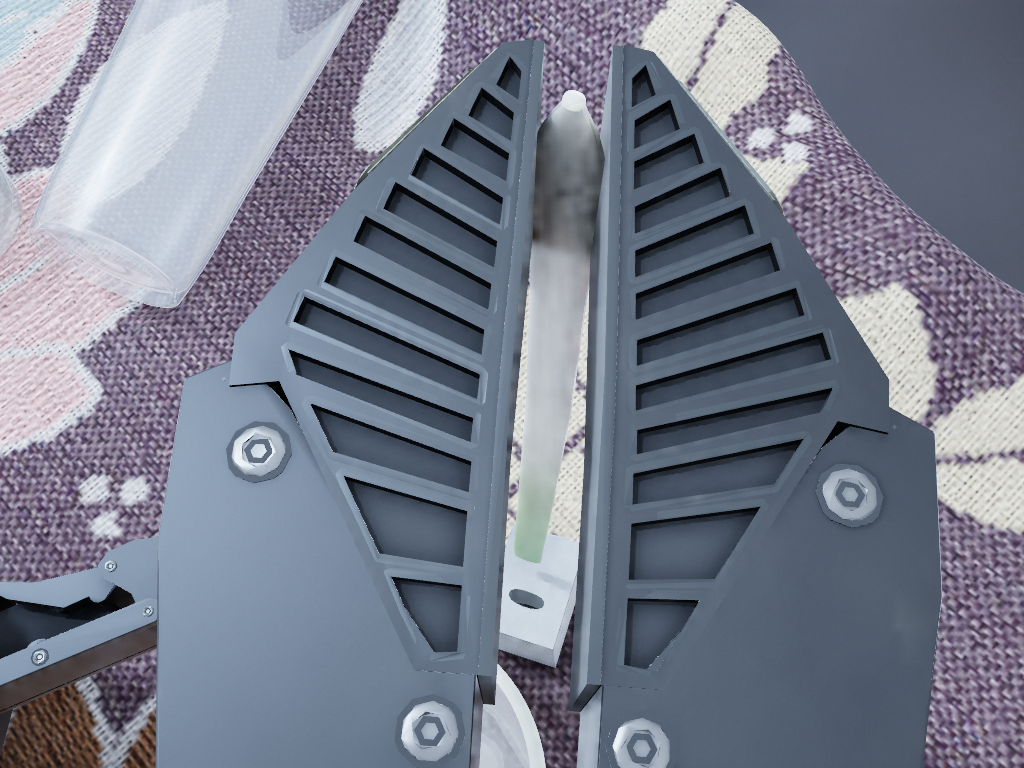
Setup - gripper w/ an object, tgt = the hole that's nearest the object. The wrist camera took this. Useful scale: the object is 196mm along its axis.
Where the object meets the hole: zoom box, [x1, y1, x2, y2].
[500, 500, 630, 630]
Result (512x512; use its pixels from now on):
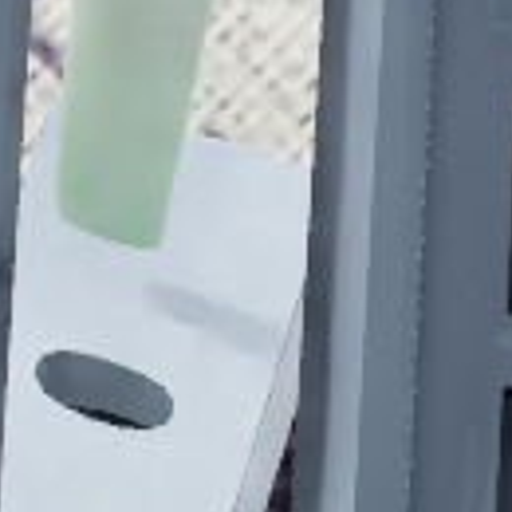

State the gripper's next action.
Tilt the object's upper end 4° left, pivoting on its lower end. Shift the object 0.08 cm left and 0.94 cm toward the bottom of the picture. Then slide it straight in.

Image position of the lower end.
x=106, y=228

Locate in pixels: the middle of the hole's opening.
x=103, y=390

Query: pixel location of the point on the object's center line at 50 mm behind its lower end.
x=126, y=35

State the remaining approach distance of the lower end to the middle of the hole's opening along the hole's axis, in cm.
Unclear when looking along the axis: about 0.70 to 3.80 cm. A side view would settle it.

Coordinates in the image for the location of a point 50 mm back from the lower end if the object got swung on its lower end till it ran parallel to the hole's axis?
x=71, y=32

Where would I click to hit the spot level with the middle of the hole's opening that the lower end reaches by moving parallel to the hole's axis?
x=113, y=266
